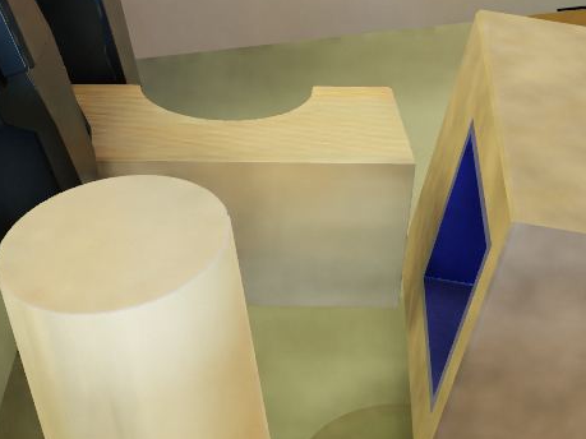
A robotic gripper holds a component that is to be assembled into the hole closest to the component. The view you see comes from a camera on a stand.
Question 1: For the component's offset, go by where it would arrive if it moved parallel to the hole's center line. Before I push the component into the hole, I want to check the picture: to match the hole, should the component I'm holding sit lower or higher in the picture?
lower
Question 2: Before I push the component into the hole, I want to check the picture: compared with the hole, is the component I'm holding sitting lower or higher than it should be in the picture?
higher
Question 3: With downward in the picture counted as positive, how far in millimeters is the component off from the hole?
-9.9 mm
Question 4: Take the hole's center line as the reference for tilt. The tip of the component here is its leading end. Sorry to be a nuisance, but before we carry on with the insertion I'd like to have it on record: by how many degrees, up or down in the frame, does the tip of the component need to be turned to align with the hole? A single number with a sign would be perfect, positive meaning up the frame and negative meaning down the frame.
-9°
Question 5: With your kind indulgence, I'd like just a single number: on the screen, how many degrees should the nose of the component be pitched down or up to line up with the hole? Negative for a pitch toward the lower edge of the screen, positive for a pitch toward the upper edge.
-9°
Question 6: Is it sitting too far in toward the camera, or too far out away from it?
Too far out away from it
